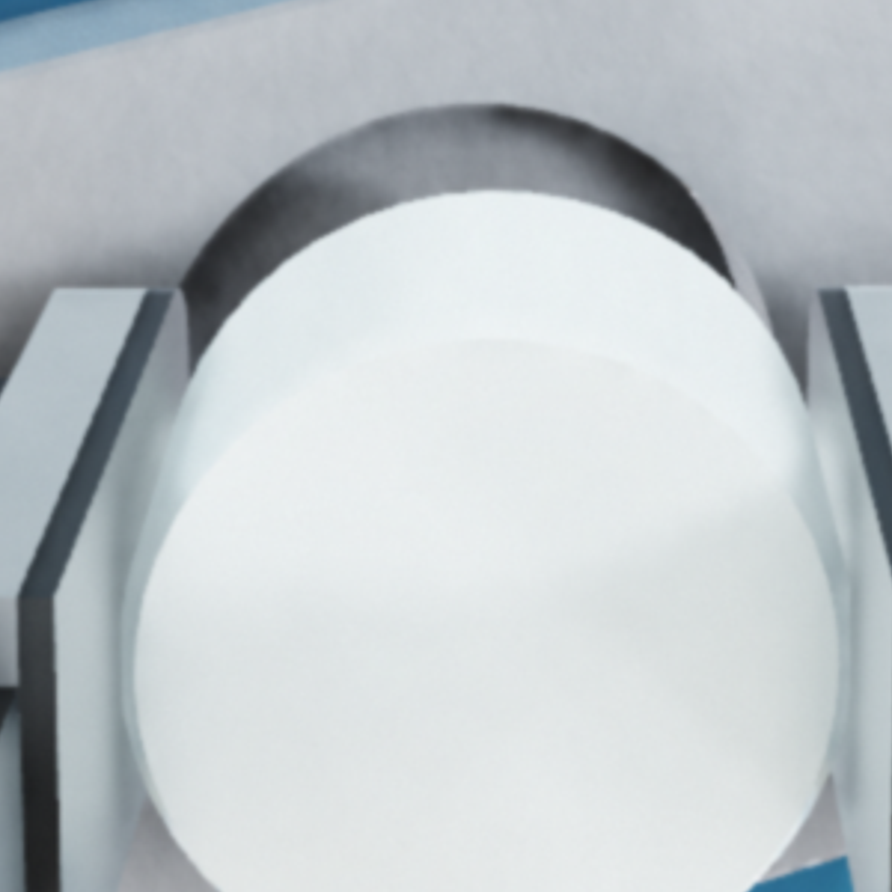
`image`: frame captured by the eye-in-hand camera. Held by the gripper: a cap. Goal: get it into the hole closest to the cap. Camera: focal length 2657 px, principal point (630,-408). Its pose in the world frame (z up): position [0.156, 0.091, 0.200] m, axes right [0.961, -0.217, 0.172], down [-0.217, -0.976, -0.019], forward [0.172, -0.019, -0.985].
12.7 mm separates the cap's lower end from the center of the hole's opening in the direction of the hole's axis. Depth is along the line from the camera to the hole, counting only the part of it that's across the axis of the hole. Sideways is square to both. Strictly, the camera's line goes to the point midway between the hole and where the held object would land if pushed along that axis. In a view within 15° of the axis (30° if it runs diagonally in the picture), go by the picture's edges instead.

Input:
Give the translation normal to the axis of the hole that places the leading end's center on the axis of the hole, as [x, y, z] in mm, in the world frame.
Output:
[0.1, 0.5, 0.0]

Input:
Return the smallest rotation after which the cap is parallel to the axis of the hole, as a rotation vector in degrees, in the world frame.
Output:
[-7, 9, 0]

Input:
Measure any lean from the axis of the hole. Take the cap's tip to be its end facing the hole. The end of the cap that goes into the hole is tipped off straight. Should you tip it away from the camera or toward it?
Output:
away

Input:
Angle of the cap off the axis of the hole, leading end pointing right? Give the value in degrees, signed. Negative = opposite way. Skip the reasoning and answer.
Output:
+10

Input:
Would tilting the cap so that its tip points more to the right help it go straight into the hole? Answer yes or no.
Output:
no

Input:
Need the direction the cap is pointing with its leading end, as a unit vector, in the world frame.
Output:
[0.16, 0.12, -0.98]
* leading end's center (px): (493,506)
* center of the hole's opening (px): (467,428)
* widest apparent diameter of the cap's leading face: 658 px
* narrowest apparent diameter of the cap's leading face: 616 px
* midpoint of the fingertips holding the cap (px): (497,498)
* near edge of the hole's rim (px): (352,127)
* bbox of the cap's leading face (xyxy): [162, 190, 820, 811]
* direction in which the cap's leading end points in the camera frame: [-0.04, -0.13, 0.99]
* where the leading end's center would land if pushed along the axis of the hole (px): (467,438)
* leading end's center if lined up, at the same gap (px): (493,496)
